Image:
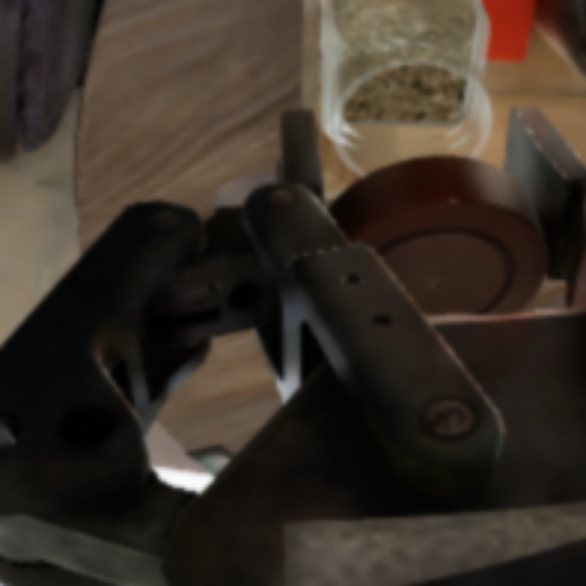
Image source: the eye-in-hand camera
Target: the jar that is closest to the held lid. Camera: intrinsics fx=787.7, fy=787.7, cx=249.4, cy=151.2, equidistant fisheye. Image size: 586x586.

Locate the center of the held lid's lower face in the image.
(426, 238)
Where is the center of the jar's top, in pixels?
(412, 127)
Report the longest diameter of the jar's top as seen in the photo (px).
161 px
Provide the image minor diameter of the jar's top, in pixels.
130 px
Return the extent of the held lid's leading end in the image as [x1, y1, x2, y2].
[316, 154, 533, 306]
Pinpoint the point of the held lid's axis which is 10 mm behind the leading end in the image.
(433, 276)
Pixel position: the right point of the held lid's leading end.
(533, 217)
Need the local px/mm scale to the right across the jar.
4.2
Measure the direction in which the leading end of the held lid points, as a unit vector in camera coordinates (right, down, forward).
[0.02, -0.65, 0.76]
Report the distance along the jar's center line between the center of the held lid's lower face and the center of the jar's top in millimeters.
37.4 mm
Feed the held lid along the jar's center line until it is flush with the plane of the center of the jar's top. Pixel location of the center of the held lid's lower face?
(409, 126)
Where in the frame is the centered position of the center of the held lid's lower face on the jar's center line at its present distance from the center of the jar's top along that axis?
(430, 238)
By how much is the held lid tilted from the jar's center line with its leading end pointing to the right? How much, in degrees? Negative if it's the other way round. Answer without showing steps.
-2.0
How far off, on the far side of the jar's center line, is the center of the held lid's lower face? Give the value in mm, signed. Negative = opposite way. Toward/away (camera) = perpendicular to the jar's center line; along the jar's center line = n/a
-0.4
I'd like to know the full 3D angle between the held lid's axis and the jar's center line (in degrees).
3.2°
